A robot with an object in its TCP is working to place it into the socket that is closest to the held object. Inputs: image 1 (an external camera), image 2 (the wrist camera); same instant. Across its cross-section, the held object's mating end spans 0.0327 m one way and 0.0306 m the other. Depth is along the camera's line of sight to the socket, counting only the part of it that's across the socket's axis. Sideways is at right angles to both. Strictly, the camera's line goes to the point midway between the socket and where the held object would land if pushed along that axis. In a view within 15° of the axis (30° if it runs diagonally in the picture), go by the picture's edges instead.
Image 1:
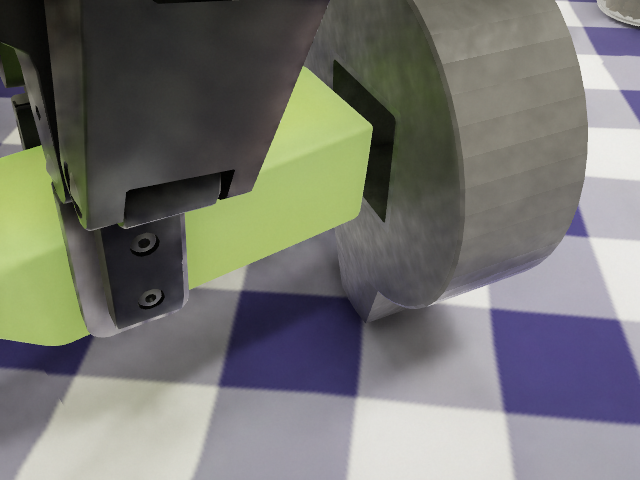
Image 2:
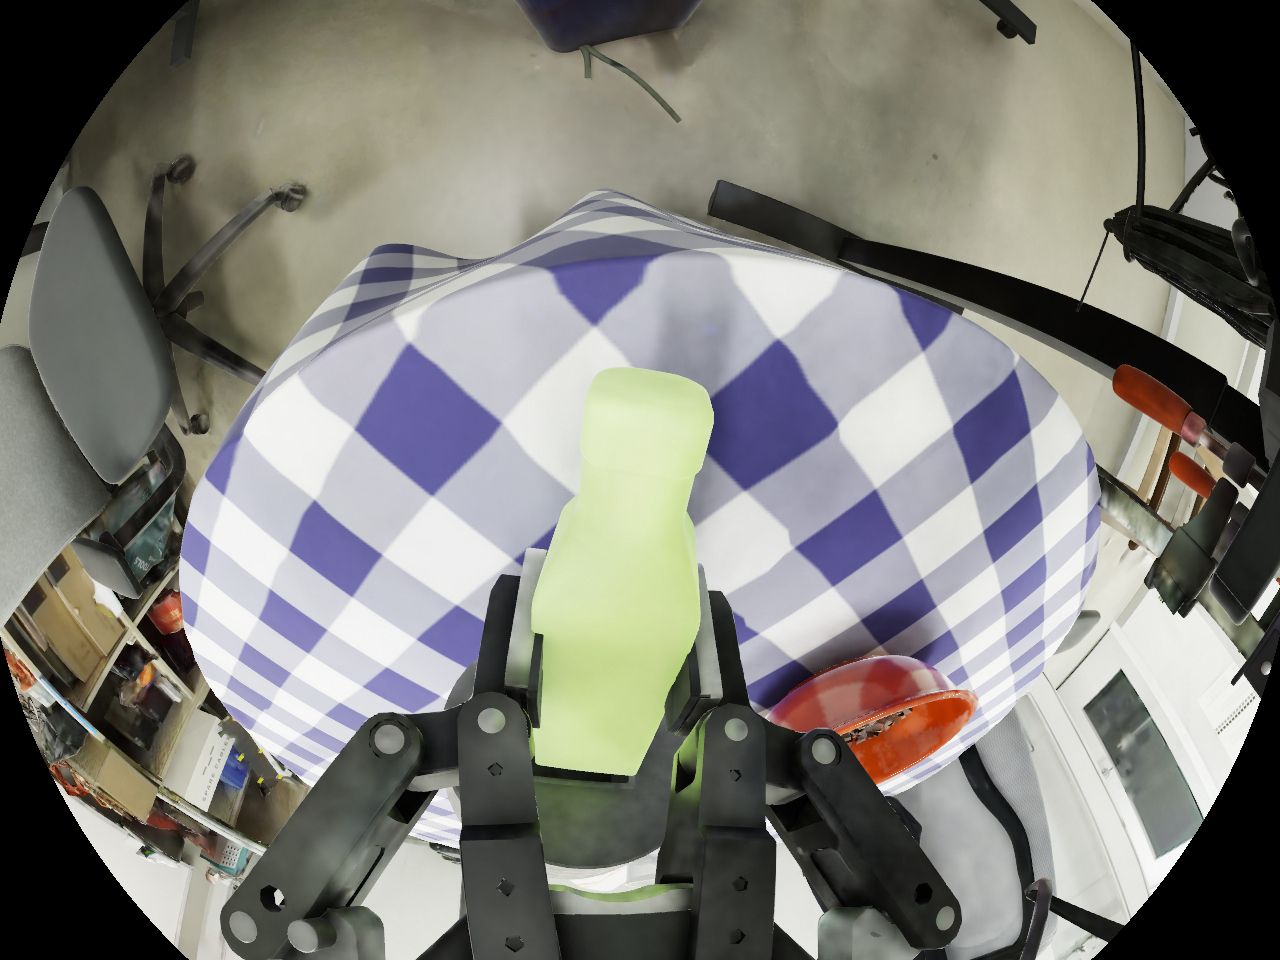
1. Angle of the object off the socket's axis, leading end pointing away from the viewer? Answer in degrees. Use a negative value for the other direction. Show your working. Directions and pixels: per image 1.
If it were straight, the object would be seen about 69° from end-on
It's seen about 62° from end-on
Its tail end leans 69 - 62 = 7° toward the viewer, so its leading end points away from the viewer
Answer: 7

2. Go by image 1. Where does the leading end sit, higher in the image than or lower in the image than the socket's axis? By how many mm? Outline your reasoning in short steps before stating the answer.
Leading end at (336, 139), socket at (359, 140)
Gap along the axis ≈ 5.7 mm
Pushed straight in, it lands at (356, 134)
Its miss has a component of 6.5 px toward the top of the picture
Scale that way ≈ 3.77 px/mm
Offset = 6.5 / 3.77 = 1.7 mm
Answer: 1.7 mm higher

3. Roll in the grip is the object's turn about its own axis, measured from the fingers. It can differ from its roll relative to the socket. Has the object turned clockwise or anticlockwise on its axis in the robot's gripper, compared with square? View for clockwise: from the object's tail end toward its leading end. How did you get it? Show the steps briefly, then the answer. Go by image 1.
Across its leading end, its midline runs from (333, 180) to (340, 92)
Square in the fingers, that would run from (336, 183) to (337, 89)
So it's rolled about 5° clockwise
Answer: Clockwise

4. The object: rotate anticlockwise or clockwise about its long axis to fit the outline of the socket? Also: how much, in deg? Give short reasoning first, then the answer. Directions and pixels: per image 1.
Across its leading end, its midline runs from (333, 180) to (340, 92)
Matched to the socket, that would run from (336, 183) to (337, 89)
So it's rolled about 6° clockwise
Answer: 6° anticlockwise

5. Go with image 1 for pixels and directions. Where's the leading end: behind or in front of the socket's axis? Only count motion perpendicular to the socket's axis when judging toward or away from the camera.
Behind

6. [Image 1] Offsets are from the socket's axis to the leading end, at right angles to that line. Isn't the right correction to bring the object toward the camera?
Yes
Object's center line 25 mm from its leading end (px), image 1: (253, 170)
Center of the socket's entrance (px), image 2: (579, 738)
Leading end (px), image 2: (588, 734)
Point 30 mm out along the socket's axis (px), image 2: (601, 698)
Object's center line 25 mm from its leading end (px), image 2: (595, 698)
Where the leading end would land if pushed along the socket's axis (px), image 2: (584, 740)
